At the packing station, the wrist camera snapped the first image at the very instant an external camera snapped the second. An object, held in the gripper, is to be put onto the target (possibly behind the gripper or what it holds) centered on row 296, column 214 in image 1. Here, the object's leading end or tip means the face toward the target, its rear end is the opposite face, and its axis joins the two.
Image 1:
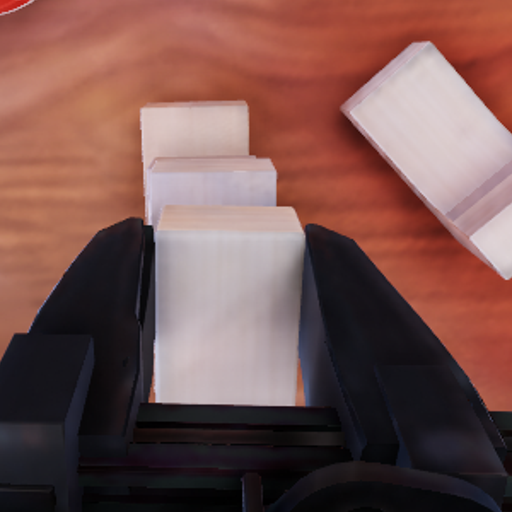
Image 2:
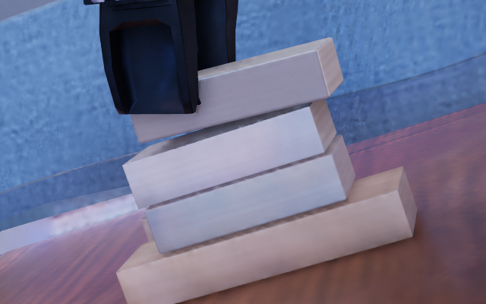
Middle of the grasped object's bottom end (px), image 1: x=225, y=326
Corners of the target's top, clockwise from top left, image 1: x=147, y=171, x=278, y=170, x=276, y=411, x=156, y=411
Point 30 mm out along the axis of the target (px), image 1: x=213, y=374
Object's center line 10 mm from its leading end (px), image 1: x=226, y=353
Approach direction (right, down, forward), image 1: [0.02, -0.16, 0.99]
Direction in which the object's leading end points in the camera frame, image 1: [0.01, -0.23, 0.97]
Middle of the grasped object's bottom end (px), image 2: x=242, y=112
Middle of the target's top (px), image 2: x=223, y=126
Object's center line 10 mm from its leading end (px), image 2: x=234, y=81
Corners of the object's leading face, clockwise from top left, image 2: x=137, y=144, x=166, y=125, x=344, y=81, x=329, y=98
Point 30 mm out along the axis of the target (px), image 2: x=191, y=34
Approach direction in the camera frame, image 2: [0.33, 0.93, 0.15]
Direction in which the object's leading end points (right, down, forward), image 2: [0.27, 0.95, 0.16]
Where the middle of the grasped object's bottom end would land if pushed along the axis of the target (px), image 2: x=245, y=118
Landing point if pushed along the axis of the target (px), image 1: x=225, y=321

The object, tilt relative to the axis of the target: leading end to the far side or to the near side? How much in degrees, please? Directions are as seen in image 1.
Near side, 3.7 degrees

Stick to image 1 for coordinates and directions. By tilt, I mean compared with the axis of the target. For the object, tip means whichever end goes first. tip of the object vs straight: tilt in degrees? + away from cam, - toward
-3.7°

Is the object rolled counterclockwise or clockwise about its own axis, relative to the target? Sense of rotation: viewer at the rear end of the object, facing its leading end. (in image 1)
Clockwise

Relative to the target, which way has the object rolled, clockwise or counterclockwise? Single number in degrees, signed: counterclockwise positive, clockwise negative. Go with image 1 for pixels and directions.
-1.7

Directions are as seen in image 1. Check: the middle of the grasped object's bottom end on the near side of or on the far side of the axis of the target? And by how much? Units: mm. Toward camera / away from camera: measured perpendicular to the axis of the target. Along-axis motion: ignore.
Far side, 7 mm

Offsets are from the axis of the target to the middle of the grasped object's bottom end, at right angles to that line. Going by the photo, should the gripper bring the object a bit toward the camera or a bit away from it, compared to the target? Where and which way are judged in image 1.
A bit toward the camera, 7 mm.

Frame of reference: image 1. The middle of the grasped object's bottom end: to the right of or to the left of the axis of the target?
Right

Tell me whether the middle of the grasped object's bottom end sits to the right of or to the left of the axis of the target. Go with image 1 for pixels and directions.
Right

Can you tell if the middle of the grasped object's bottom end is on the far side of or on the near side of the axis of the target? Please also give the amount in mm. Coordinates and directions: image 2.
Far side, 1 mm
